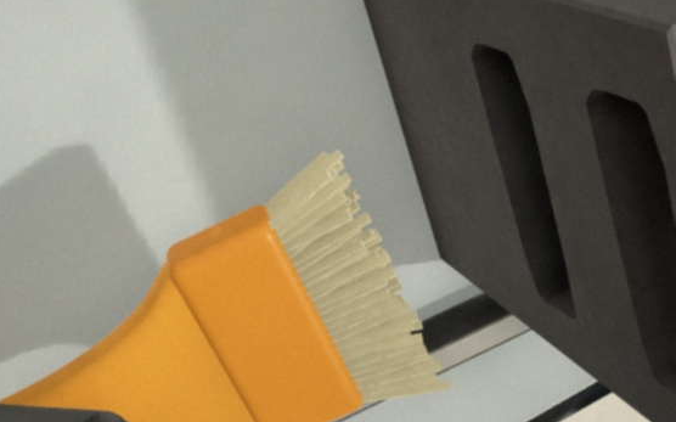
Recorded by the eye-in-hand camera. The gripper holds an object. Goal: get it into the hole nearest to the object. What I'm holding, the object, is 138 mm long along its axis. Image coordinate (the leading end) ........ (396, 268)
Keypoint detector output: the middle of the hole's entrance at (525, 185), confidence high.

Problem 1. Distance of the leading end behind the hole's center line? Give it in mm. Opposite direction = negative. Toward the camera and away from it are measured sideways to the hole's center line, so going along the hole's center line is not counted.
1.6
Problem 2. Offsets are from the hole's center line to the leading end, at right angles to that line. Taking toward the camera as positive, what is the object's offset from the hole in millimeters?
-1.6 mm
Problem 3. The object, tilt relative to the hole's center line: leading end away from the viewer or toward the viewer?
Toward
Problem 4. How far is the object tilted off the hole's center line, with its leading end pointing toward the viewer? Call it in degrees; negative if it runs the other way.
15
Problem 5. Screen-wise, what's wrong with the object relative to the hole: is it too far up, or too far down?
It's too far down on the screen.
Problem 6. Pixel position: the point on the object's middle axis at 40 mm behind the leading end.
(121, 394)
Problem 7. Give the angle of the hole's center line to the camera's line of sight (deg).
67°
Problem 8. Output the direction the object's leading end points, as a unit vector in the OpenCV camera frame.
[0.90, -0.43, -0.10]
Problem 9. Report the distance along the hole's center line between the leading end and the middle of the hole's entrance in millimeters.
20.2 mm
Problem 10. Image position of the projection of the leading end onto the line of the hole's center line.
(391, 250)
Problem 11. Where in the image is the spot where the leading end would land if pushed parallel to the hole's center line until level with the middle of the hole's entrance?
(530, 203)
